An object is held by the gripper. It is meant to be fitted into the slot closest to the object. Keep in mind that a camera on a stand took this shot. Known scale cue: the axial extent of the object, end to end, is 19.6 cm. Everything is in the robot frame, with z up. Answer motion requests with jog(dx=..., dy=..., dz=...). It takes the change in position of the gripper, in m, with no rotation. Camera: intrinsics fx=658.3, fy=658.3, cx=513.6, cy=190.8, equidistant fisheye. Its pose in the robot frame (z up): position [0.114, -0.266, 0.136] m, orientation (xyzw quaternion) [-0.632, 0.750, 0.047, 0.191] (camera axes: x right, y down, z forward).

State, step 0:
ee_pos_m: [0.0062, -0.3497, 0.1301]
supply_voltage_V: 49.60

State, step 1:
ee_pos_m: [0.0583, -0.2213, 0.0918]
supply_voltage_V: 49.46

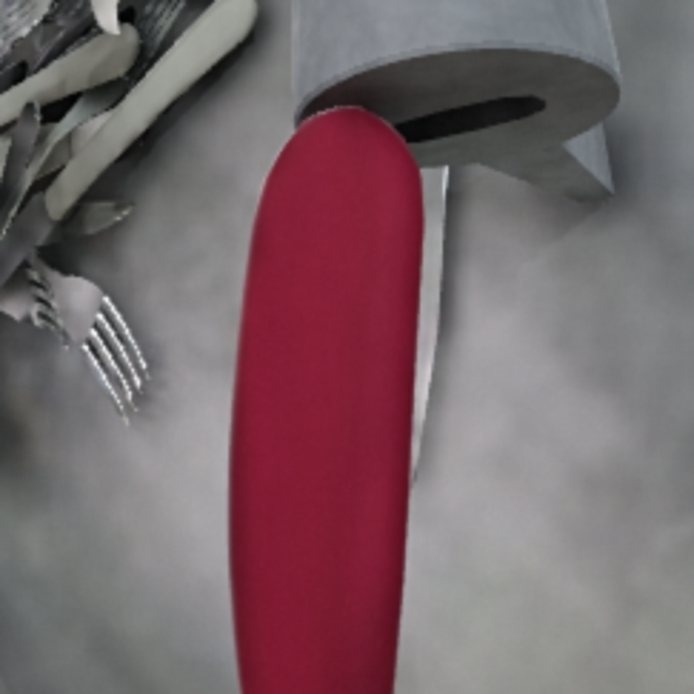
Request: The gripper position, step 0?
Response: [0.0062, -0.3497, 0.1301]
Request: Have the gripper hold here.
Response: jog(dx=0.0000, dy=0.0000, dz=0.0000)
